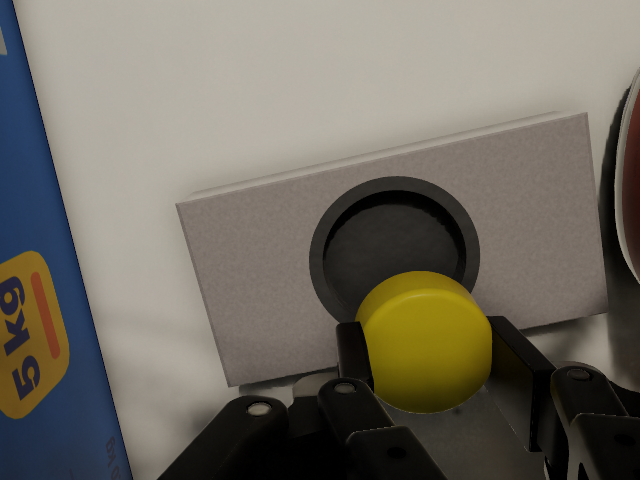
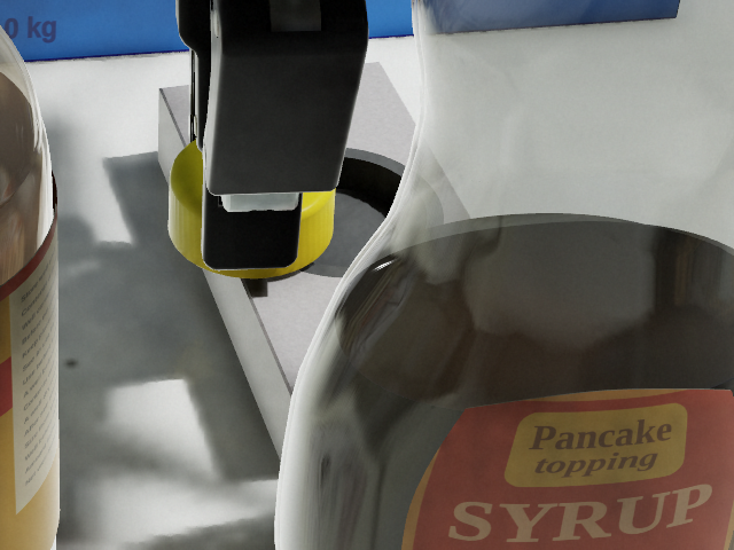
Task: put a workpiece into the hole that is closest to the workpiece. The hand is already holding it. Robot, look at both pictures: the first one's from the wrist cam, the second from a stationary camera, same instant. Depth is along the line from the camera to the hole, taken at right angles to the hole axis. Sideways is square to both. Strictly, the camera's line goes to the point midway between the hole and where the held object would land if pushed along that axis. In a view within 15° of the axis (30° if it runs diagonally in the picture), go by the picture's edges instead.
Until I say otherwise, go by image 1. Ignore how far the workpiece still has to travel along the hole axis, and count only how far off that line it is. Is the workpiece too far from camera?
Yes
